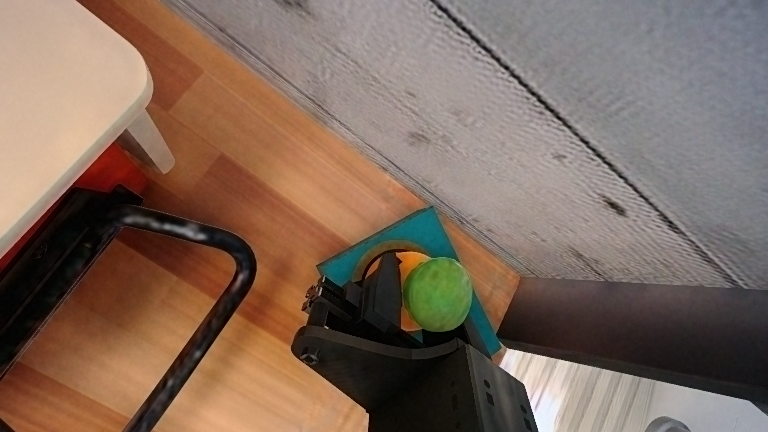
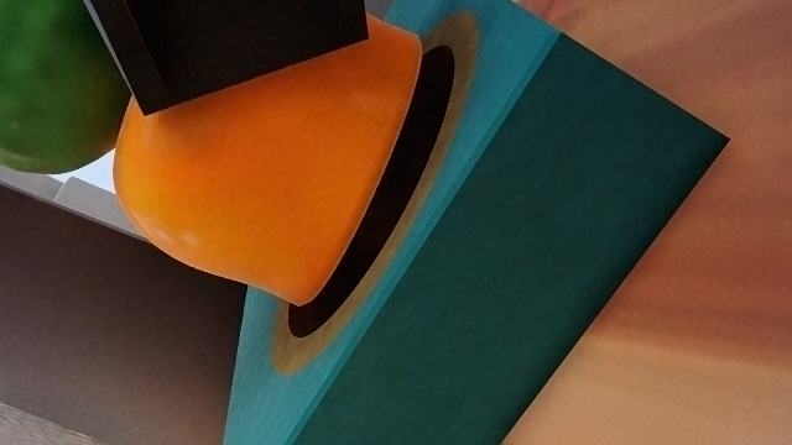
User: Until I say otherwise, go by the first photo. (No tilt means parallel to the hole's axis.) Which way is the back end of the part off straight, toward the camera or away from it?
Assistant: Away from the camera, by 6.1°.
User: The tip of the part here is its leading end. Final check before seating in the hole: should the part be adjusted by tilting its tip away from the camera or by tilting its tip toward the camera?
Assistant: It should be adjusted by tilting its tip 6.1° away from the camera.
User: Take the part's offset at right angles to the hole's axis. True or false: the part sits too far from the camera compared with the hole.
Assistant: False
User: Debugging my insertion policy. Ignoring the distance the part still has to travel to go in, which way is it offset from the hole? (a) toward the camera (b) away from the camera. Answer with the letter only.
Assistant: a
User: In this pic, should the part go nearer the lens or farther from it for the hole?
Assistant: Farther
